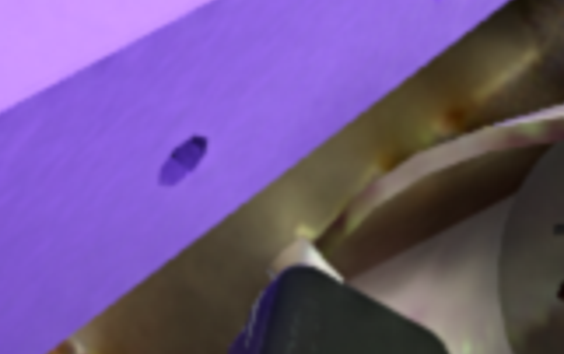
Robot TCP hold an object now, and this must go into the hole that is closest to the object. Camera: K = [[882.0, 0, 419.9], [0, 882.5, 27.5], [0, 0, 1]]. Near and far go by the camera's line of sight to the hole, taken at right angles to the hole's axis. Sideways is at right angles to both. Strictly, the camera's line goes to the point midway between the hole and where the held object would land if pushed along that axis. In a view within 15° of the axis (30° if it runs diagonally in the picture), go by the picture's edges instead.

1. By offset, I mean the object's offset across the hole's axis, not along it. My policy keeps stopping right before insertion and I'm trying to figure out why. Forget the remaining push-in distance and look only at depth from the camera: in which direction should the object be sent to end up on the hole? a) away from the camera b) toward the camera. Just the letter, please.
b
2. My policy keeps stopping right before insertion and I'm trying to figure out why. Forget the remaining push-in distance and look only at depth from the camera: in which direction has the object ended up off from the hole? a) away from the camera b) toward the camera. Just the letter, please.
a
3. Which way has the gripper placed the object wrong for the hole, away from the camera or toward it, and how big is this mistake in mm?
Away from the camera, 1.8 mm.
